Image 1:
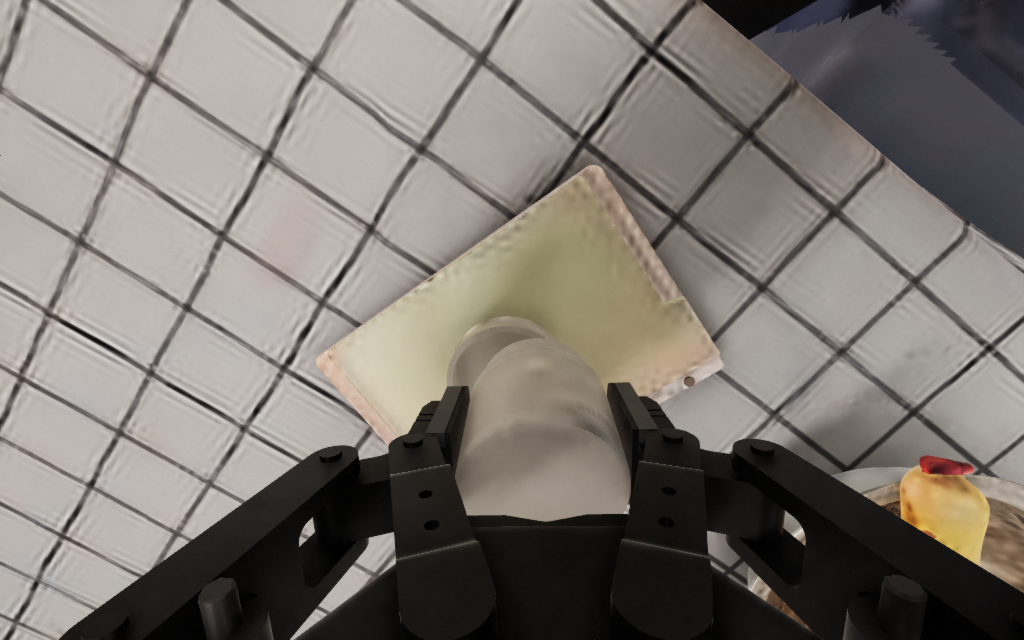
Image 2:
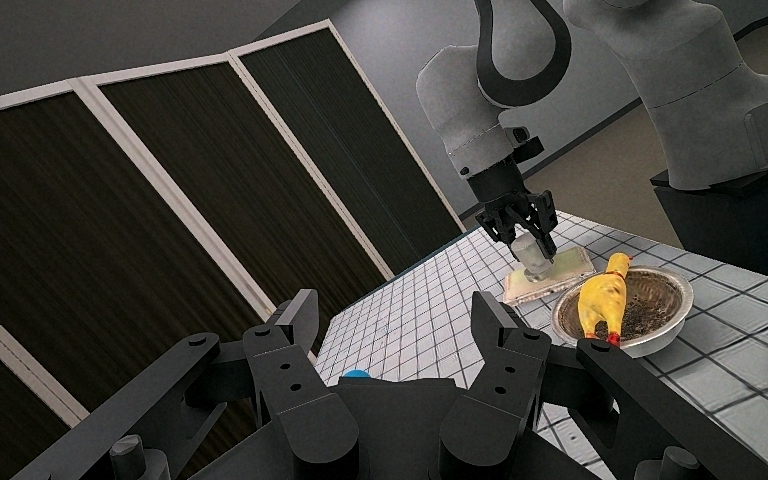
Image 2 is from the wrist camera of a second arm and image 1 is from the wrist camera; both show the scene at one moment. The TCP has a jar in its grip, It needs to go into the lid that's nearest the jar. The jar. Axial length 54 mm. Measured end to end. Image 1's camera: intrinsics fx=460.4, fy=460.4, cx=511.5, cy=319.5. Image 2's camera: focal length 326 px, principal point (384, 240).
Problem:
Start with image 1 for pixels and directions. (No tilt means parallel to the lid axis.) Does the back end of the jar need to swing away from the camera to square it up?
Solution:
No

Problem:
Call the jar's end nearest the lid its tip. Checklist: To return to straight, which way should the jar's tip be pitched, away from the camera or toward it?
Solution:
The tip should be pitched 5° away from the camera.

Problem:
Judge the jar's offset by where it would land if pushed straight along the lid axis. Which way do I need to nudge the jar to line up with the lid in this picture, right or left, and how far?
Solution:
Left, 11.3 mm
